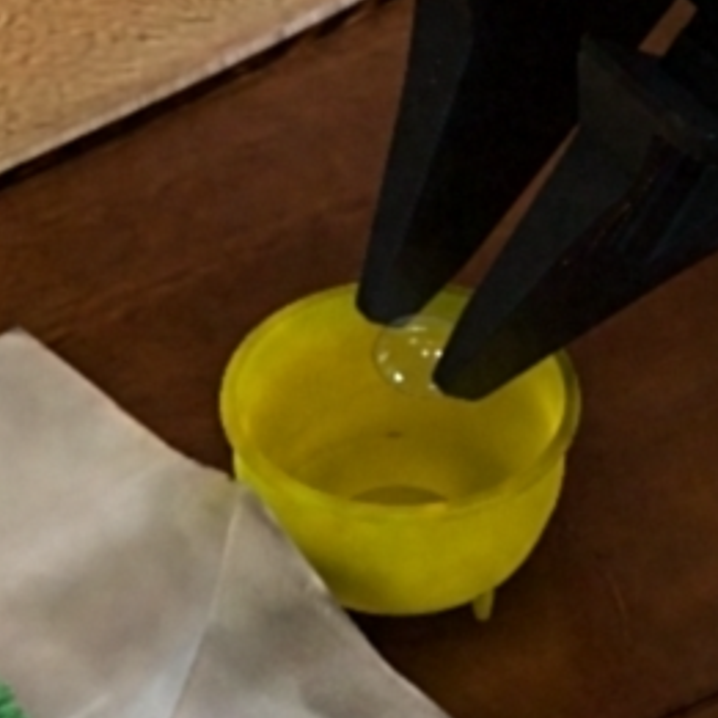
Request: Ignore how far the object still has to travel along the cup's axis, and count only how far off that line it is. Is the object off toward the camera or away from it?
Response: away
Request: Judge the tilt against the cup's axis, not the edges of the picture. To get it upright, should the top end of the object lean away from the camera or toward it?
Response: toward
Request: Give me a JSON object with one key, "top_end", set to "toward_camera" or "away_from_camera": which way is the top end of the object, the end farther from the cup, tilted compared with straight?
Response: {"top_end": "away_from_camera"}
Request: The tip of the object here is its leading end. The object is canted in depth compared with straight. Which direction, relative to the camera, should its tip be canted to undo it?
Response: Away from the camera
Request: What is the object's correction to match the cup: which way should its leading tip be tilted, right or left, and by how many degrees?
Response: Right, 7 degrees
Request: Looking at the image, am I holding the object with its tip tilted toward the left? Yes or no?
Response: Yes
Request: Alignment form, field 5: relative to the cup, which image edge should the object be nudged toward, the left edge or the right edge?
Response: Left edge
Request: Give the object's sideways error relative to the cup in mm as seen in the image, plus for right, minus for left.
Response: +4.2 mm
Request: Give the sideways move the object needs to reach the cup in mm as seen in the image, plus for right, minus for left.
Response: -4.2 mm
